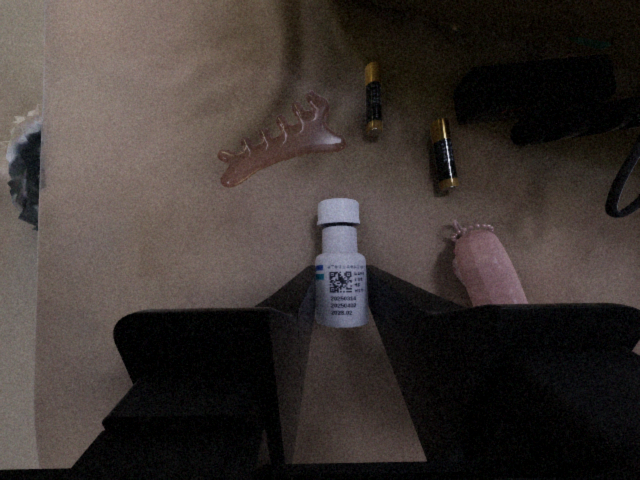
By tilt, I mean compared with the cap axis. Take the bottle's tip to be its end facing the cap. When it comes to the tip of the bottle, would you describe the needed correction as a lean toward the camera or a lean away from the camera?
Toward
